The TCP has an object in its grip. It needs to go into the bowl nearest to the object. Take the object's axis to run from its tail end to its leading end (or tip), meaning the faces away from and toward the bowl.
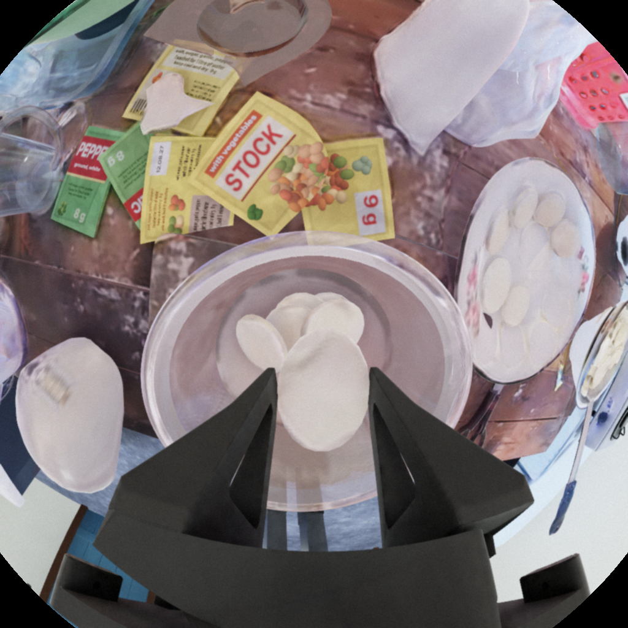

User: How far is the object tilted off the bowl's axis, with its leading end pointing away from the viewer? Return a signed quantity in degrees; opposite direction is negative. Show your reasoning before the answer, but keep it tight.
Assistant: Leading end at [323, 393]
10 mm back along its center line: [321, 406]
If it were straight, that would be at [325, 407]
The difference has a component of 2.0 px toward the viewer
At about 1.88 px/mm, that's 2.0 / 1.88 = 1.1 mm
Its tail end leans asin(1.1 / 10) = 6° that way, so its leading end points away from the viewer
Final answer: 6

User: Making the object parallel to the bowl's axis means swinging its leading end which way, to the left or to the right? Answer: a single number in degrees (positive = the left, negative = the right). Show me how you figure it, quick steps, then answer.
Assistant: Leading end at [323, 393]
10 mm back along its center line: [321, 406]
If it were straight, that would be at [325, 407]
The difference has a component of 4.3 px to the left
At about 2.46 px/mm, that's 4.3 / 2.46 = 1.7 mm
Its tail end leans asin(1.7 / 10) = 10° that way, so its leading end points to the right
Final answer: 10

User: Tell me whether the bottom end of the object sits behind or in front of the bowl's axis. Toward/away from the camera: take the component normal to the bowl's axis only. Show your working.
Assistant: Leading end at [323, 393], bowl at [314, 422]
Gap along the axis ≈ 5.5 mm
Pushed straight in, it lands at [321, 386]
Its miss has a component of 33.5 px toward the viewer
Scale that way ≈ 1.62 px/mm
Offset = 33.5 / 1.62 = 20.7 mm
Final answer: In front

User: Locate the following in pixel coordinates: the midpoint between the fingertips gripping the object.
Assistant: [322, 378]

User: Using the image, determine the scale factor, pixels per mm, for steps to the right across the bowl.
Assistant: 2.0

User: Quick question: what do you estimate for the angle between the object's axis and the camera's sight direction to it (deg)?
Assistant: 31

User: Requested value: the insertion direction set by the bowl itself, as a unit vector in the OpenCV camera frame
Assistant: [-0.09, -0.32, 0.94]
